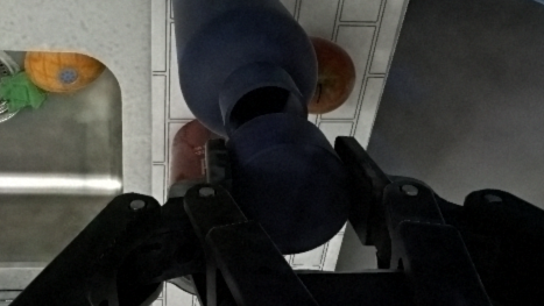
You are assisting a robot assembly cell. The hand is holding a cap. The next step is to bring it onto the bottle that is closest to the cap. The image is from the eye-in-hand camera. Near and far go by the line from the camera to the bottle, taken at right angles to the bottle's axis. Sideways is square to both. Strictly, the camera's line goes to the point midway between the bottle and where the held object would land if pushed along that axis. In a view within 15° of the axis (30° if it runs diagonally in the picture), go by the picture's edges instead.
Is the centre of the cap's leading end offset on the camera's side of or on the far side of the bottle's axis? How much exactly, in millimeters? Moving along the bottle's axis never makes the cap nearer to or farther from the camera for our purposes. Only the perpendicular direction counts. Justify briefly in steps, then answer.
Leading end at (275, 163), bottle at (266, 119)
Gap along the axis ≈ 28.4 mm
Pushed straight on, it lands at (261, 125)
Its miss has a component of 3.5 px away from the camera
Scale that way ≈ 1.95 px/mm
Offset = 3.5 / 1.95 = 1.8 mm
Answer: far side, 1.8 mm
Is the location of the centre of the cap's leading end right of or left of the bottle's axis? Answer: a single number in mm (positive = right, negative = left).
-3.1
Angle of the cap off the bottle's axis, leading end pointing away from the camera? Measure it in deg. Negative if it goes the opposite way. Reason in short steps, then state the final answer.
If it were straight, the cap would be seen about 38° from end-on
It's seen about 29° from end-on
Its back end leans 38 - 29 = 9° towards the camera, so its leading end points away from the camera
Answer: 9
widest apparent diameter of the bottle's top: 85 px
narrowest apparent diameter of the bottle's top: 71 px
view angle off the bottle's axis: 33°
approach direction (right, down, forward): [-0.07, -0.47, 0.88]
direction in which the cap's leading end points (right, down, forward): [0.00, -0.33, 0.94]
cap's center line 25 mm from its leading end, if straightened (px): (292, 207)
